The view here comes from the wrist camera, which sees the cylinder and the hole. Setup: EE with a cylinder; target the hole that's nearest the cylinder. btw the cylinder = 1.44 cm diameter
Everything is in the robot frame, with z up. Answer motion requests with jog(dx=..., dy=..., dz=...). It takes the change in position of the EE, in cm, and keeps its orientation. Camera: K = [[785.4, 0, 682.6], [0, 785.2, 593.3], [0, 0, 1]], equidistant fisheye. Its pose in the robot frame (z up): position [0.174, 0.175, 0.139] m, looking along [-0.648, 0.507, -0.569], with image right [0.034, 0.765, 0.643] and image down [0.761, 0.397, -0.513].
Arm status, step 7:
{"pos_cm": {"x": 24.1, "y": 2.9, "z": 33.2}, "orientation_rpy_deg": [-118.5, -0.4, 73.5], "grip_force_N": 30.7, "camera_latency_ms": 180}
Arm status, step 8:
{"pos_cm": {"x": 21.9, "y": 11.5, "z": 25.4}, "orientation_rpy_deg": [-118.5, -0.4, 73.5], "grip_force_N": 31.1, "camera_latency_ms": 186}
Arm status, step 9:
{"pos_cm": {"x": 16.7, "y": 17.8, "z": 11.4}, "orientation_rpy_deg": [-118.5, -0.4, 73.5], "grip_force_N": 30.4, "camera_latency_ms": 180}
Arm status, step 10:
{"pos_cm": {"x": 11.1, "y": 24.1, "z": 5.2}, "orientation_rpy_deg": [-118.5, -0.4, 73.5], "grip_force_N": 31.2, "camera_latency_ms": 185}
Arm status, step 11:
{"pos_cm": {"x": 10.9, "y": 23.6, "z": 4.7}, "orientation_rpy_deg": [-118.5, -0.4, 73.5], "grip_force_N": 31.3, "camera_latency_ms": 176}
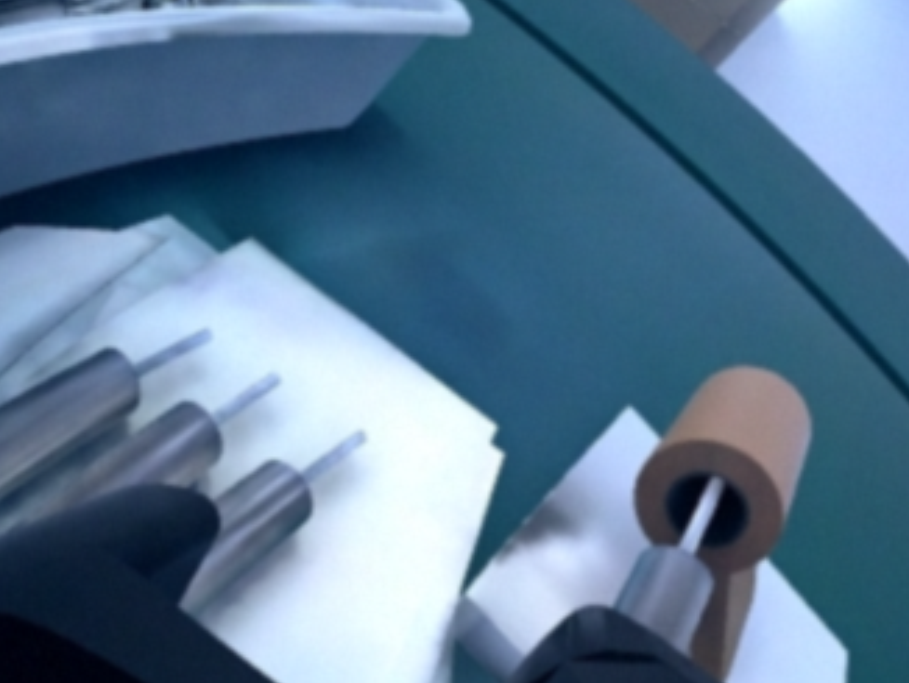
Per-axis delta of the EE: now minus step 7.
{"x": -13.2, "y": 20.7, "z": -28.5}

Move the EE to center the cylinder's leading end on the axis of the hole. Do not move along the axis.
jog(dx=0.1, dy=0.3, dz=-0.7)
